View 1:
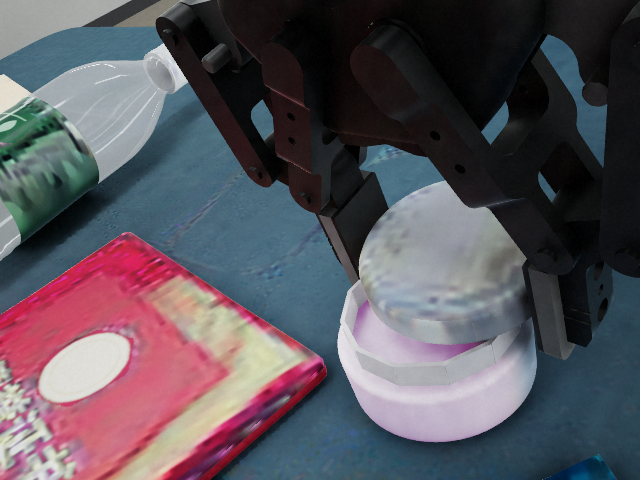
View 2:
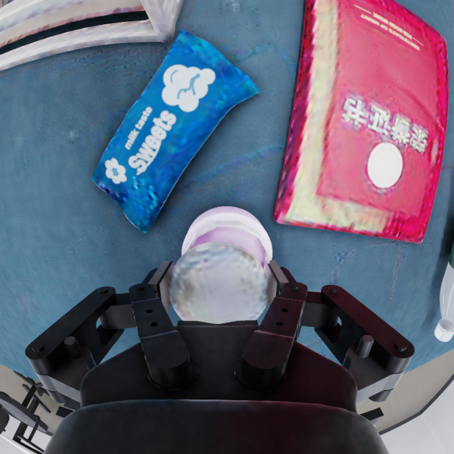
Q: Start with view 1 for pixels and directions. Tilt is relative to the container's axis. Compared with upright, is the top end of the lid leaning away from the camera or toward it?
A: toward
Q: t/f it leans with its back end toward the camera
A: true
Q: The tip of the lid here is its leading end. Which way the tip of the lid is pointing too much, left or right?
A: It points too much to the right.
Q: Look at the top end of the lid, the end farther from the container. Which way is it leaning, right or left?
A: Left
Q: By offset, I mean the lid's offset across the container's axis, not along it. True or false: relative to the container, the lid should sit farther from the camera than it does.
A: False
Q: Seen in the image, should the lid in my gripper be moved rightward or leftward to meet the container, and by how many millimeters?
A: Leftward, 12.5 mm
